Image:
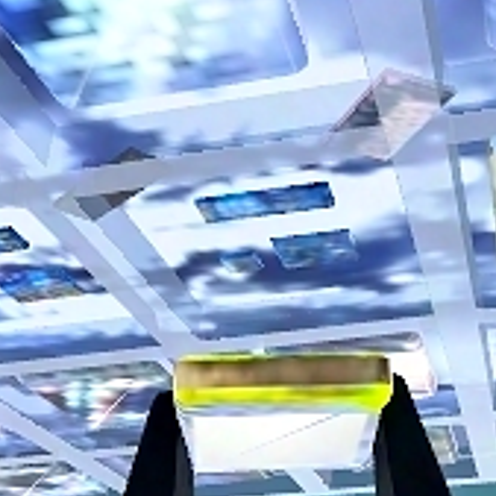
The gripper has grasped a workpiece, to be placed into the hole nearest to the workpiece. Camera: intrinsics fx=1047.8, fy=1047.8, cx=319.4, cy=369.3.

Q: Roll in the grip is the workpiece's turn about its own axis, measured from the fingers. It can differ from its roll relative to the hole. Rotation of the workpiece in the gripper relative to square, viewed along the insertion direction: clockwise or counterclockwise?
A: Clockwise
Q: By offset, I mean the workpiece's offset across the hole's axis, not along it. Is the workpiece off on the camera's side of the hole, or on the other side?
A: the other side
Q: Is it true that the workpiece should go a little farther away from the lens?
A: No
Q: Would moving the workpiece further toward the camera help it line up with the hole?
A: Yes
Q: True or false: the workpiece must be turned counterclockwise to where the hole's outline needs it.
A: True
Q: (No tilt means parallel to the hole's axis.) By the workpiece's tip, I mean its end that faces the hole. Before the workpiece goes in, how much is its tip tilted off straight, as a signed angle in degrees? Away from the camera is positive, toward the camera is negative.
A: +2°
